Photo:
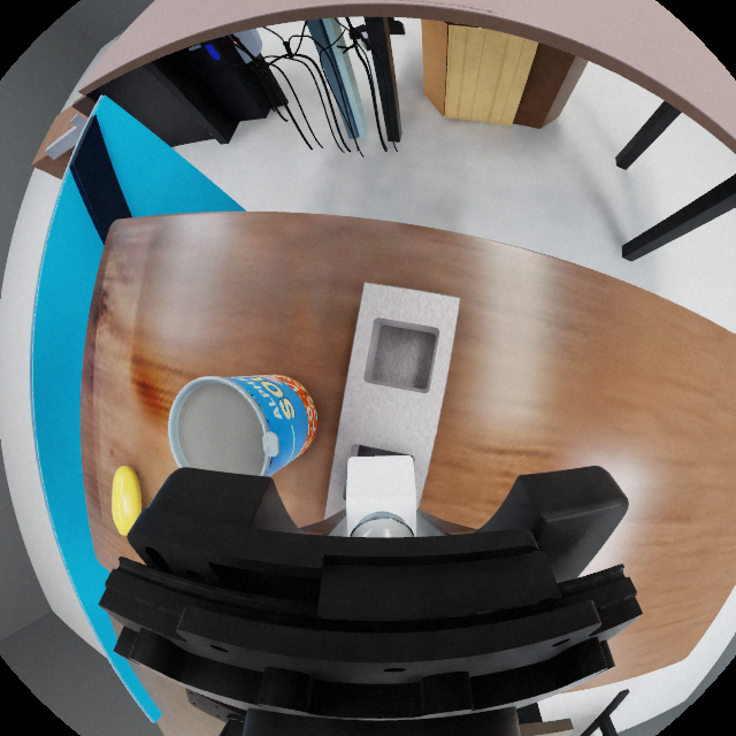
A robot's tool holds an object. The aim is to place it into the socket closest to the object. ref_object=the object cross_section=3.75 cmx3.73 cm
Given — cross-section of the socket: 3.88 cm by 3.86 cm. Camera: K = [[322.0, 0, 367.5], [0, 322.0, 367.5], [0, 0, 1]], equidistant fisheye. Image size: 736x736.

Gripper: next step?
Swing the object's rear end 7° to the left, pivoting on its leading end. Twist it 12° clockwise, as seen from its rear end. Move the object 0.003 m to the left and 0.001 m toward the viewer. Then slide it straight in.
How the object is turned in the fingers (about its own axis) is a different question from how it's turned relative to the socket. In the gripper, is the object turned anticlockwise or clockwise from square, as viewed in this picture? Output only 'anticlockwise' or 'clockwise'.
anticlockwise
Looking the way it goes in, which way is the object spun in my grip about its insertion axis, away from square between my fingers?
Counterclockwise
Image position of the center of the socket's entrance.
[377, 479]
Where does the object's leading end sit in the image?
[380, 484]
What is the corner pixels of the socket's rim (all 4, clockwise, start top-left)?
[352, 443], [415, 456], [402, 513], [342, 500]
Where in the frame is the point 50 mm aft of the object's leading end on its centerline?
[381, 525]
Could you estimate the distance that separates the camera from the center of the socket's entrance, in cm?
19.9 cm
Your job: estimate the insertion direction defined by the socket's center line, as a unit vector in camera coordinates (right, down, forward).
[0.15, -0.01, 0.99]
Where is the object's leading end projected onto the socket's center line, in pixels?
[377, 481]
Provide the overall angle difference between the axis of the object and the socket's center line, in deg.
7°
